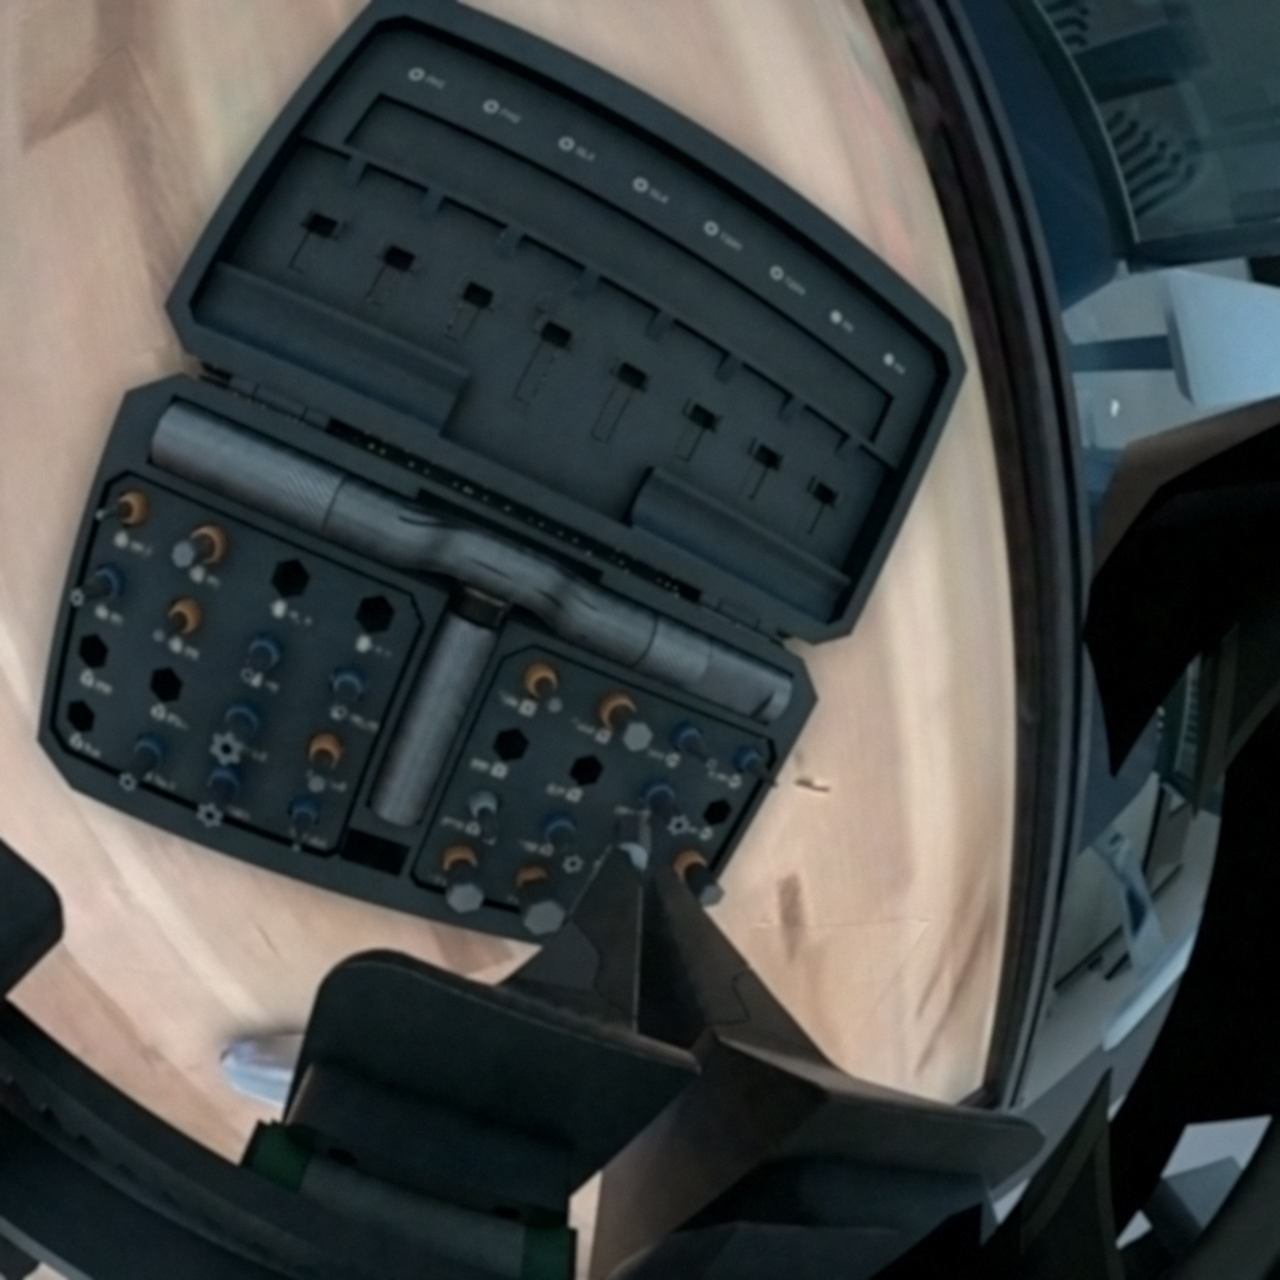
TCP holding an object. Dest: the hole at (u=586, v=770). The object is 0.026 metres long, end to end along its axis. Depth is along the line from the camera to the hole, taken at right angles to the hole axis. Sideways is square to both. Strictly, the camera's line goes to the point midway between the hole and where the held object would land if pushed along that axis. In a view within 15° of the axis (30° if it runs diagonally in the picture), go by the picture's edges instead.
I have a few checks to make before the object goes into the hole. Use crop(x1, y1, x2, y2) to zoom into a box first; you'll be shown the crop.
crop(510, 730, 670, 890)
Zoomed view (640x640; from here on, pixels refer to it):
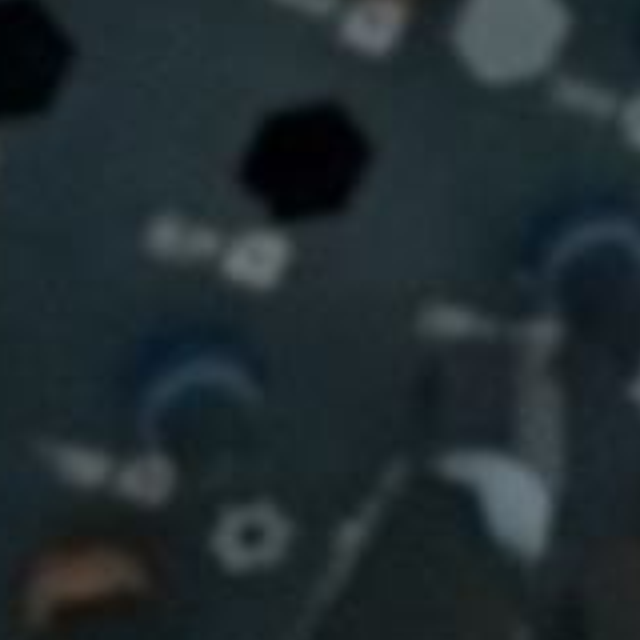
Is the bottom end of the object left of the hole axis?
no
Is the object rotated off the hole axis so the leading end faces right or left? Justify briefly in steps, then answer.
Leading end at (485, 381)
10 mm back along its center line: (480, 509)
If it were straight, that would be at (551, 487)
The difference has a component of 71.5 px left
At about 21.54 px/mm, that's 71.5 / 21.54 = 3.3 mm
Its rear end leans asin(3.3 / 10) = 19° that way, so its leading end points right
=> right
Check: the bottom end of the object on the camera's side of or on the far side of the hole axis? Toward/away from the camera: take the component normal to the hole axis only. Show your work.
Leading end at (485, 381), hole at (306, 163)
Gap along the axis ≈ 17.4 mm
Pushed straight in, it lands at (389, 223)
Its miss has a component of 92.7 px away from the camera
Scale that way ≈ 15.71 px/mm
Offset = 92.7 / 15.71 = 5.9 mm
=> far side
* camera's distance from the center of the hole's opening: 14.4 cm
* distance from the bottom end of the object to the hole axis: 6.3 mm
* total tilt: 20 degrees
